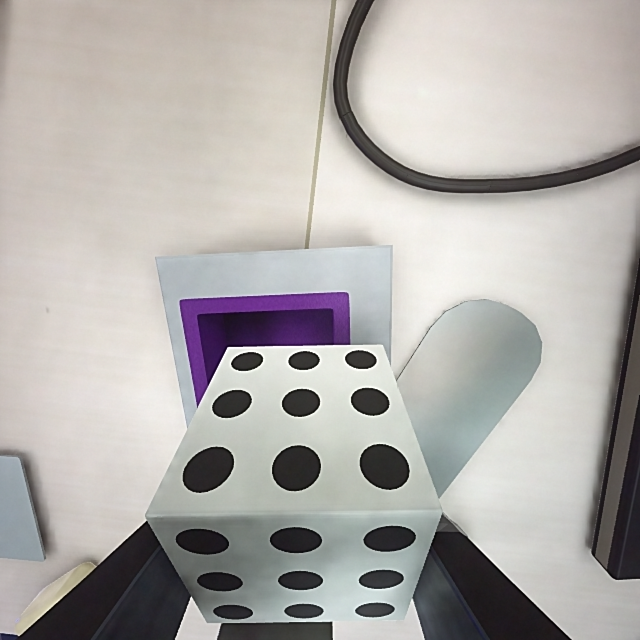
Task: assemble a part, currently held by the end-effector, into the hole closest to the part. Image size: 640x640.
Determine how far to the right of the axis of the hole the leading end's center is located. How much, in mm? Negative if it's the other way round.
+18.7
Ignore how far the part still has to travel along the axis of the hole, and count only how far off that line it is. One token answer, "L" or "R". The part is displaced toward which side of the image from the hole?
R
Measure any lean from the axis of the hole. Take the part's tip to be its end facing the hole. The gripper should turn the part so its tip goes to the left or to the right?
So the tip goes to the right.
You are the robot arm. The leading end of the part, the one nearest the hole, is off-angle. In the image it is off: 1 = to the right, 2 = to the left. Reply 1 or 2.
2
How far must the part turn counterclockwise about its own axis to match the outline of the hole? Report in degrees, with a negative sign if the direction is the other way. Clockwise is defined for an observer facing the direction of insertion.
+2
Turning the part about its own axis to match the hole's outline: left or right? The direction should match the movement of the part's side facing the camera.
Left
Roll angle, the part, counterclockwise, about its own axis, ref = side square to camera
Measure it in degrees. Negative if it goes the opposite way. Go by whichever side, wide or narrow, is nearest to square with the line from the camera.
+4
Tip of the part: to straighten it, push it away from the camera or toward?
Away
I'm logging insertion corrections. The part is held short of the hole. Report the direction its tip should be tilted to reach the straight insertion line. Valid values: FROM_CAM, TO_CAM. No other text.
FROM_CAM
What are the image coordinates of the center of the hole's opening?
(270, 374)
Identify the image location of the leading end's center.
(308, 401)
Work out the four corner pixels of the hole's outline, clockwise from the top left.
(196, 313), (333, 308), (338, 429), (215, 433)
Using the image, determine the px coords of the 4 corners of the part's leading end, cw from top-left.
(227, 345), (383, 343), (371, 446), (248, 448)
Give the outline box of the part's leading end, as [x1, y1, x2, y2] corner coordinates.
[227, 343, 383, 448]
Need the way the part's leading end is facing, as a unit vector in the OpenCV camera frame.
[-0.01, -0.48, 0.88]
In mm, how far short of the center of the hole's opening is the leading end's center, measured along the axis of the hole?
16.6 mm
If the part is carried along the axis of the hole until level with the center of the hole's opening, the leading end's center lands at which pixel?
(310, 383)
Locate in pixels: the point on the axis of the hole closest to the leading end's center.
(263, 392)
